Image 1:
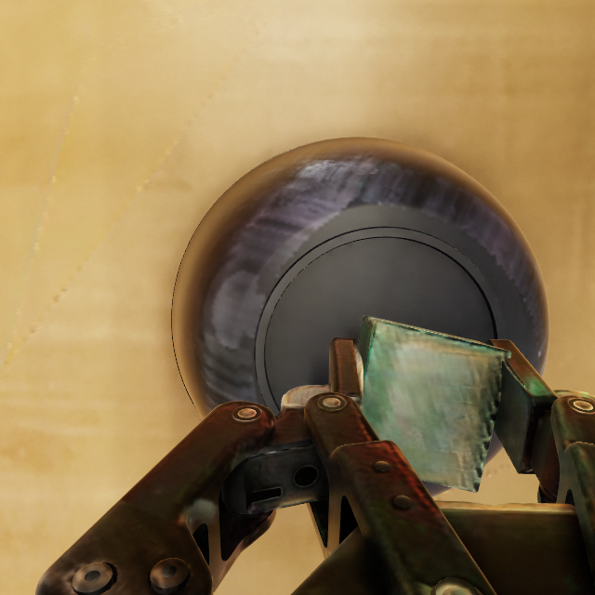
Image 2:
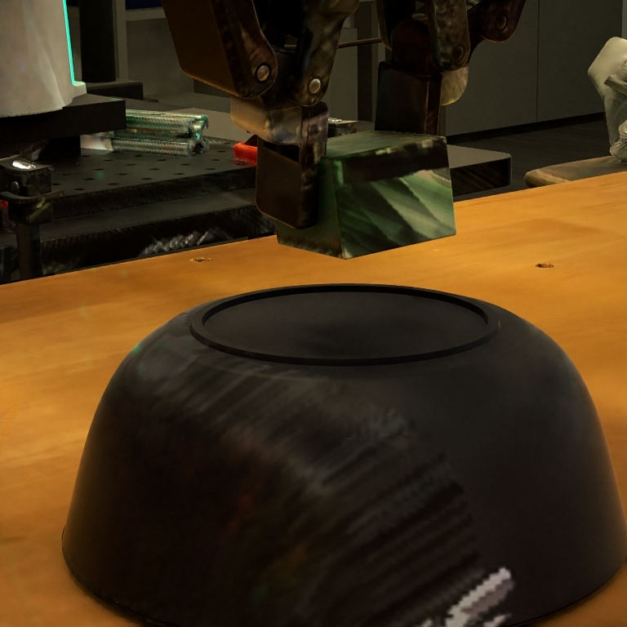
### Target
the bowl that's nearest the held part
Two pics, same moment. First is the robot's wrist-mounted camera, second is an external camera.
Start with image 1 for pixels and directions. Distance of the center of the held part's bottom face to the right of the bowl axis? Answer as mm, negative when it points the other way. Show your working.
Leading end at (407, 388), bowl at (377, 353)
Gap along the axis ≈ 25.4 mm
Pushed straight on, it lands at (390, 367)
Its miss has a component of 13.4 px right
Scale that way ≈ 2.74 px/mm
Offset = 13.4 / 2.74 = 4.9 mm
=> 4.9
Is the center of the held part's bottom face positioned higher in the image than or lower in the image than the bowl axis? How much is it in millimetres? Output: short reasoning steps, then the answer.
Leading end at (407, 388), bowl at (377, 353)
Gap along the axis ≈ 25.4 mm
Pushed straight on, it lands at (390, 367)
Its miss has a component of 13.5 px toward the bottom of the picture
Scale that way ≈ 2.69 px/mm
Offset = 13.5 / 2.69 = 5.0 mm
=> lower, 5.0 mm
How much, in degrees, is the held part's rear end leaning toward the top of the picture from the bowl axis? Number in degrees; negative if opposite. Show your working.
Leading end at (407, 388)
20 mm back along its center line: (419, 403)
If it were straight, that would be at (423, 409)
The difference has a component of 6.1 px toward the top of the picture
At about 3.4 px/mm, that's 6.1 / 3.4 = 1.8 mm
Its rear end leans asin(1.8 / 20) = 5° that way, so its leading end points toward the bottom of the picture
=> 5
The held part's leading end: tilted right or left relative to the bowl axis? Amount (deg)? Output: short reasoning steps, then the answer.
Leading end at (407, 388)
20 mm back along its center line: (419, 403)
If it were straight, that would be at (423, 409)
The difference has a component of 4.1 px left
At about 3.5 px/mm, that's 4.1 / 3.5 = 1.2 mm
Its rear end leans asin(1.2 / 20) = 3° that way, so its leading end points right
=> right, 3°
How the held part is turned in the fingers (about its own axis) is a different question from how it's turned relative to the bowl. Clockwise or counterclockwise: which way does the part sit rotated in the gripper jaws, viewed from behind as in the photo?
Clockwise
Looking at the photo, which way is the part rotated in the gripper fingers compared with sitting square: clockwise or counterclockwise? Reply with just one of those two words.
clockwise
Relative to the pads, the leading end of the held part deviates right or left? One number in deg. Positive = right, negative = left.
-1
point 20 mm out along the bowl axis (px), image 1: (388, 368)
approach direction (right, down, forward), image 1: [-0.04, -0.14, 0.99]
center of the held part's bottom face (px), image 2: (365, 240)
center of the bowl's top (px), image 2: (342, 324)
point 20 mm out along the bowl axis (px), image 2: (341, 258)
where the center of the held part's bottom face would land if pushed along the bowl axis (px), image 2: (366, 324)
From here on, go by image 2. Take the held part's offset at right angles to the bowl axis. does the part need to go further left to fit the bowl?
yes
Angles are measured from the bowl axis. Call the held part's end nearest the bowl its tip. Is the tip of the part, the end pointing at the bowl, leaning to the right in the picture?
Yes
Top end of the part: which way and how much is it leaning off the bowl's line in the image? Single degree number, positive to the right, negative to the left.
-6°
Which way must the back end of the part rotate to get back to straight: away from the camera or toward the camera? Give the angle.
Toward the camera, 2°
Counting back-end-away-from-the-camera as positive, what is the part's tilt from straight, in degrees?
2 degrees
